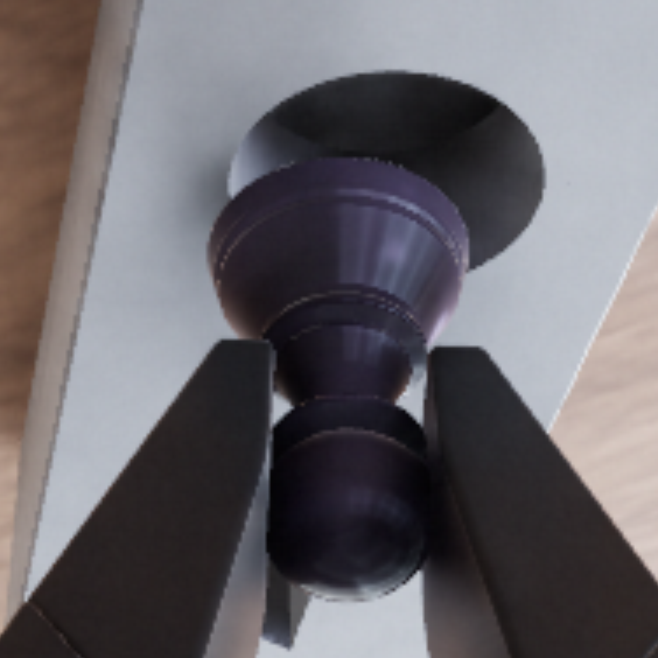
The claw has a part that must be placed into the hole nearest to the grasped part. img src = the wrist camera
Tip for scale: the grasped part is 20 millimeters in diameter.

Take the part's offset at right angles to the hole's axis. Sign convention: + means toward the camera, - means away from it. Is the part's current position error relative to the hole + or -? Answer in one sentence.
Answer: The error is -.
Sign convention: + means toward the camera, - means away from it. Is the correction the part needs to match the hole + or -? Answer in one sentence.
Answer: The correction is +.
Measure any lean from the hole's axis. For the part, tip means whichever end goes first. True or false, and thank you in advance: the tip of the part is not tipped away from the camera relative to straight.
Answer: False
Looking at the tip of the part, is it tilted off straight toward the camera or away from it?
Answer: Away
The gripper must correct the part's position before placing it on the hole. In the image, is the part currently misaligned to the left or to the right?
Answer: To the left
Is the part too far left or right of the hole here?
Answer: left
